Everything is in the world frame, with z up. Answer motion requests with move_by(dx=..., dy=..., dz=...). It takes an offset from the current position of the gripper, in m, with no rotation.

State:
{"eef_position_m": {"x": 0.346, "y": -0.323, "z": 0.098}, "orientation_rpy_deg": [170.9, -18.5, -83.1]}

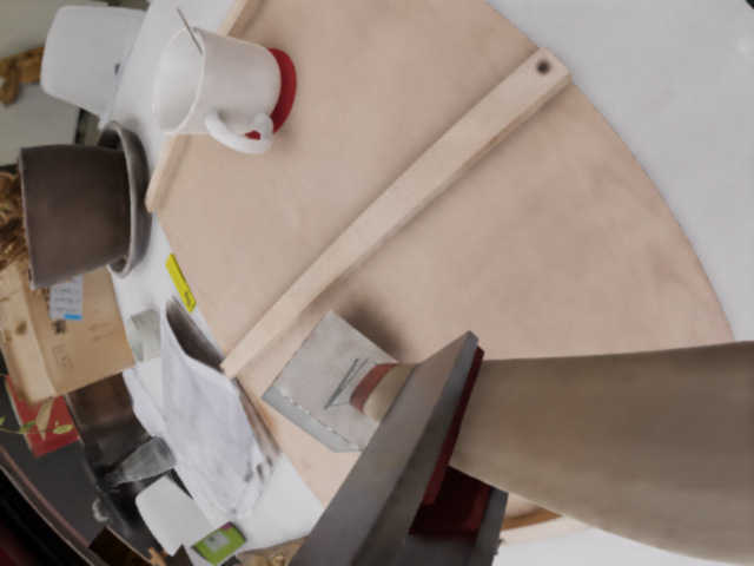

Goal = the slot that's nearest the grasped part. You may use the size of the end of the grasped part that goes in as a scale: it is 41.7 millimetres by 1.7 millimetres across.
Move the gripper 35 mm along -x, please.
move_by(dx=-0.035, dy=0.000, dz=0.000)
